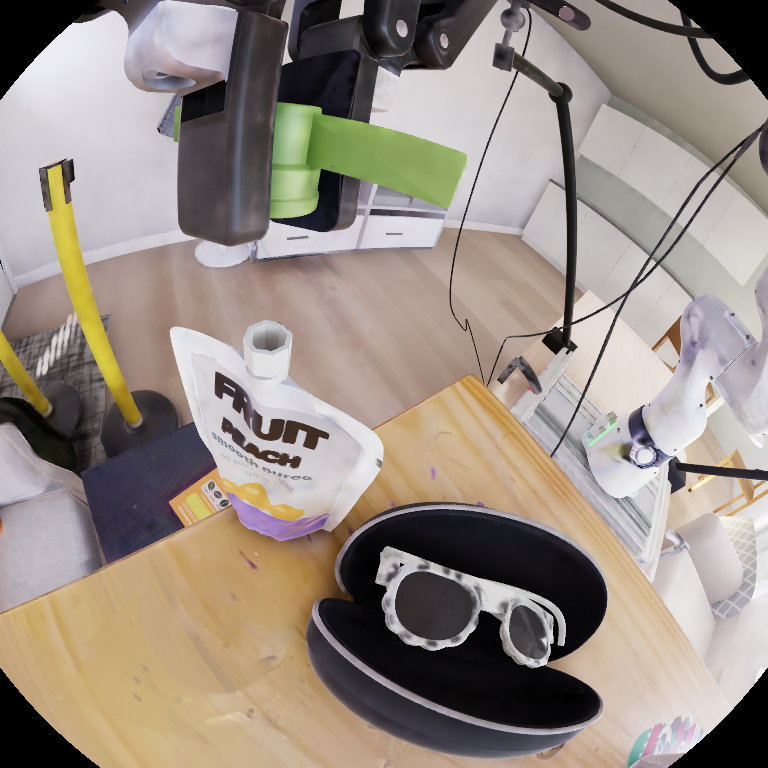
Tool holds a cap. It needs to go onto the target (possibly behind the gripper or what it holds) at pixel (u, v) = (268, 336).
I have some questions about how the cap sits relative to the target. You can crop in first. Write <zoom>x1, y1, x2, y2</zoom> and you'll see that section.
<zoom>110, 20, 560, 470</zoom>
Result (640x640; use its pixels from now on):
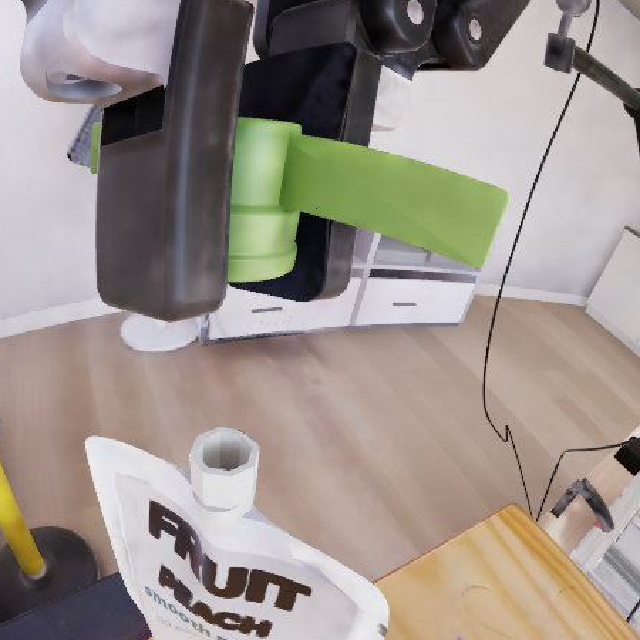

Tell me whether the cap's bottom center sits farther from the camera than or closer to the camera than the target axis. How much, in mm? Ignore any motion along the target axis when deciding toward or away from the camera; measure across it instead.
farther, 3.0 mm

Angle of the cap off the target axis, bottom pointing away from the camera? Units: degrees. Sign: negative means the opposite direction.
-4

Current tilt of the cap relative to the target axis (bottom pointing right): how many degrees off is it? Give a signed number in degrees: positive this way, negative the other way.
1

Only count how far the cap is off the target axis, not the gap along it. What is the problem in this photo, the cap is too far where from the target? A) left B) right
A

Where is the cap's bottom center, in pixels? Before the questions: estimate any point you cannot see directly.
(228, 261)

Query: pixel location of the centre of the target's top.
(224, 450)

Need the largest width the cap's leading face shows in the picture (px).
132 px

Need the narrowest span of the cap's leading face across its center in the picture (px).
40 px

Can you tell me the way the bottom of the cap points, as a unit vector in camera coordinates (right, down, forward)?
[-0.25, 0.66, 0.71]

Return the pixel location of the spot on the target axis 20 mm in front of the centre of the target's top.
(230, 353)

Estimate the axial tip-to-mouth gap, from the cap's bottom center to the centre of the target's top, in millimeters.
33.4 mm

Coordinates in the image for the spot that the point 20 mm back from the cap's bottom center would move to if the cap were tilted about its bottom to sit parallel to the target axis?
(251, 118)

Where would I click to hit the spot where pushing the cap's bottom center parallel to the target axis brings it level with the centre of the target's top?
(215, 438)

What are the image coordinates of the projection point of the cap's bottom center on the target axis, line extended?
(239, 270)

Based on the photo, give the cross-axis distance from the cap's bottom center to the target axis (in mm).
3.5 mm
